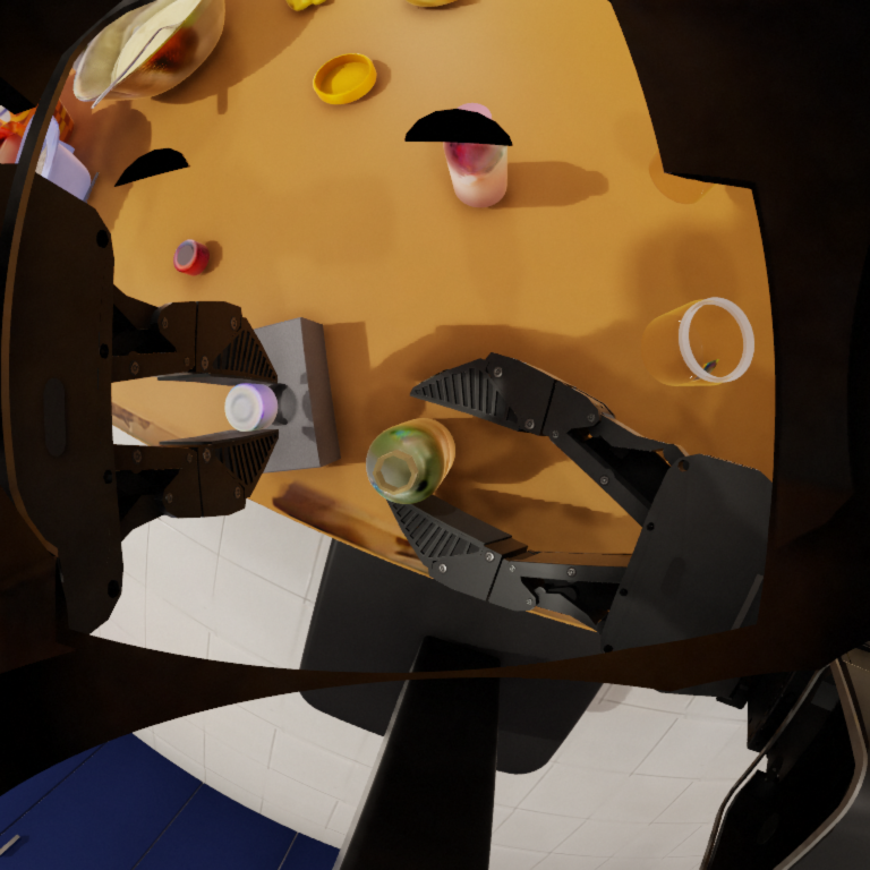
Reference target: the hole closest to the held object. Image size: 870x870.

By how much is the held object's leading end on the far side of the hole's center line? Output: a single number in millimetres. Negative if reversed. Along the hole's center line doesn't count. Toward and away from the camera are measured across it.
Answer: -2.9

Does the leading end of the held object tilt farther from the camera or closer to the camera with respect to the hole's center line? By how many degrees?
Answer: Farther, 1°
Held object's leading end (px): x=259, y=406
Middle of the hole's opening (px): x=278, y=404
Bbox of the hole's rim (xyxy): [260, 383, 296, 426]
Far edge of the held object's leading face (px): x=240, y=408
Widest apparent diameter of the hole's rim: 43 px
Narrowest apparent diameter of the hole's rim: 36 px
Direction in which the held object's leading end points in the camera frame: [0.13, -0.09, 0.99]
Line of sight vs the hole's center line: 30°
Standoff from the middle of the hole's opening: 25.1 mm
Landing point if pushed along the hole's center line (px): x=282, y=404
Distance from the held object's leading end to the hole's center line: 2.9 mm
